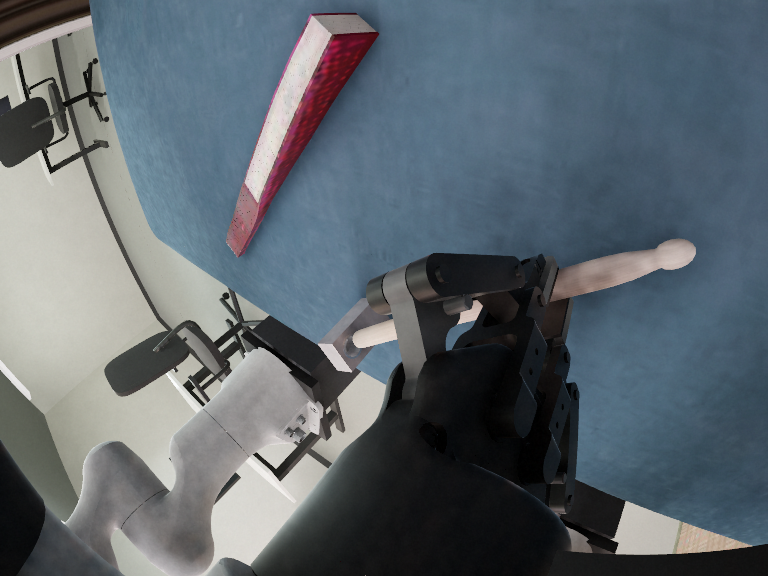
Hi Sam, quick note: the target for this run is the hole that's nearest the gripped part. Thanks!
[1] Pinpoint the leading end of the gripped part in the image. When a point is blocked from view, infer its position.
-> (358, 339)

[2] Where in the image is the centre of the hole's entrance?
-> (352, 346)

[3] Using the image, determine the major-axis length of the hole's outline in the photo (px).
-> 21

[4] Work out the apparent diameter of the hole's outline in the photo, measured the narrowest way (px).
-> 16

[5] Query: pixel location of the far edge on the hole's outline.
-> (360, 346)

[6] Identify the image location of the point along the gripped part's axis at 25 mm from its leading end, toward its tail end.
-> (378, 335)

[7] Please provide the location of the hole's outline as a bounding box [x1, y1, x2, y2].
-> [344, 336, 360, 356]

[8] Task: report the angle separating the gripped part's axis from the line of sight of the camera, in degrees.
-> 37.0

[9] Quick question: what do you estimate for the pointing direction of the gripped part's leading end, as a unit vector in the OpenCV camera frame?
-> [-0.64, 0.25, 0.73]

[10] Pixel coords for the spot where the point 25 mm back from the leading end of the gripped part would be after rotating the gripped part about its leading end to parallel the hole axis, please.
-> (379, 339)

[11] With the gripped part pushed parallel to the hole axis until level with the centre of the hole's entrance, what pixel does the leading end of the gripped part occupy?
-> (354, 339)

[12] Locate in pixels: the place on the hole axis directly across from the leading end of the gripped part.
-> (356, 346)

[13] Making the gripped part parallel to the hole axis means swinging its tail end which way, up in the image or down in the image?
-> down

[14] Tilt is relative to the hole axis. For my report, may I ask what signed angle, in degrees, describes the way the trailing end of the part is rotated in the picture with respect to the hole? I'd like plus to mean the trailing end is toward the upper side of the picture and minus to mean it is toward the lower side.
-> +8.4°

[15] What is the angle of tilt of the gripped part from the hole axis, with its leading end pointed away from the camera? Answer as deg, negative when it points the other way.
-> 2.8

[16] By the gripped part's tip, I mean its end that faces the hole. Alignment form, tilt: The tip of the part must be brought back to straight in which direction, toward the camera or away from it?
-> The tip must be brought back 2.8° toward the camera.

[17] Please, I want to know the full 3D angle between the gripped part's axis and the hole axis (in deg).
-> 8.8
